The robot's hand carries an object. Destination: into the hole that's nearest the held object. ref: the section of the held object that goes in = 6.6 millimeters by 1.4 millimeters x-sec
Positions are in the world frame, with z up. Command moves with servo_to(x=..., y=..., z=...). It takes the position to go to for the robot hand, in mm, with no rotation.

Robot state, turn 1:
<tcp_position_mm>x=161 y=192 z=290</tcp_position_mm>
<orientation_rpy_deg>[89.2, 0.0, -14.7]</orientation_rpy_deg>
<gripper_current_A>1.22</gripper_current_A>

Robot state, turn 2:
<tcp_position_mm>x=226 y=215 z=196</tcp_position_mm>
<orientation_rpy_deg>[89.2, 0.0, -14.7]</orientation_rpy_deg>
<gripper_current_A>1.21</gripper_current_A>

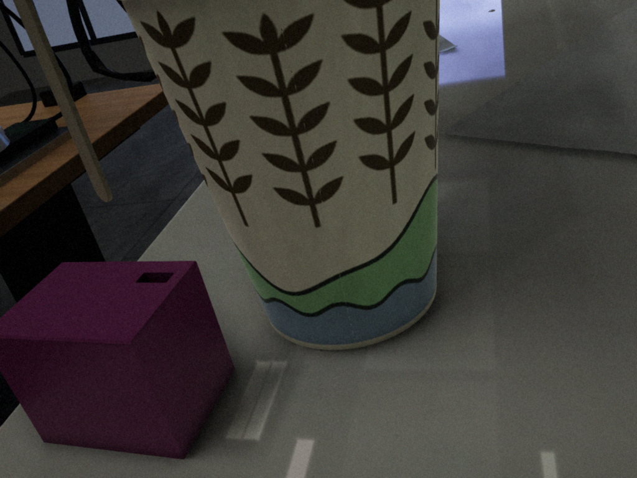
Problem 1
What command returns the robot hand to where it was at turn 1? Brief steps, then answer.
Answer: Now at x=226 y=215 z=196
Move by x=-65 y=-23 z=94
x: 226 - 65 = 161
y: 215 - 23 = 192
z: 196 + 94 = 290
=> servo_to(x=161, y=192, z=290)
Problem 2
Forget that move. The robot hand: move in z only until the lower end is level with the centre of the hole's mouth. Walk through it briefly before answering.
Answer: Now at x=226 y=215 z=196
Move by x=0 y=0 z=-26
x: 226 + 0 = 226
y: 215 + 0 = 215
z: 196 - 26 = 170
=> servo_to(x=226, y=215, z=170)
